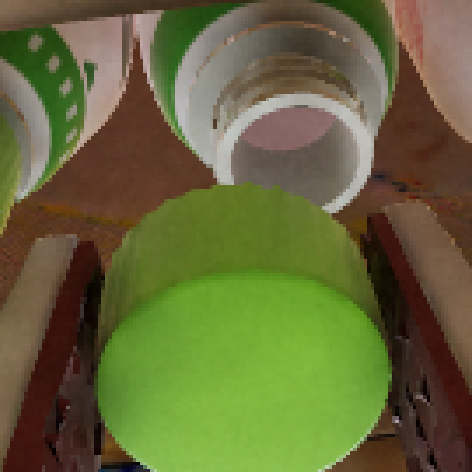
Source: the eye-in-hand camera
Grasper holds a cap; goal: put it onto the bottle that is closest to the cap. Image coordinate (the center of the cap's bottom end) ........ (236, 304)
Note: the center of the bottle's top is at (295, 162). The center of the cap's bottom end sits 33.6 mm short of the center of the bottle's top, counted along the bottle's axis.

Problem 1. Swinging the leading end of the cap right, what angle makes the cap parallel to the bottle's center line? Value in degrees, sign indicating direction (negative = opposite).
1

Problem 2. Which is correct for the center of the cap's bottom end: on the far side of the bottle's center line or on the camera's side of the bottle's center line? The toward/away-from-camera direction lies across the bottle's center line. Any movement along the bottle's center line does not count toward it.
camera's side

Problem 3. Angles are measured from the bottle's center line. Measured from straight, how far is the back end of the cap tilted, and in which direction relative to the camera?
10°, toward the camera

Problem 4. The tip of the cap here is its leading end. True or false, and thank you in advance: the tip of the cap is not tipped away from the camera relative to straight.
False

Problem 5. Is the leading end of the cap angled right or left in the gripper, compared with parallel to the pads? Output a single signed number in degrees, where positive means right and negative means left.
-1
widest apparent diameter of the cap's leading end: 265 px
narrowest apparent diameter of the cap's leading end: 218 px
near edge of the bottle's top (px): (288, 93)
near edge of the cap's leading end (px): (215, 184)
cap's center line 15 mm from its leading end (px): (244, 389)
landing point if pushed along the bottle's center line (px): (226, 149)
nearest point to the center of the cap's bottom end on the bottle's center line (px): (325, 317)
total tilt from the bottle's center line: 10°
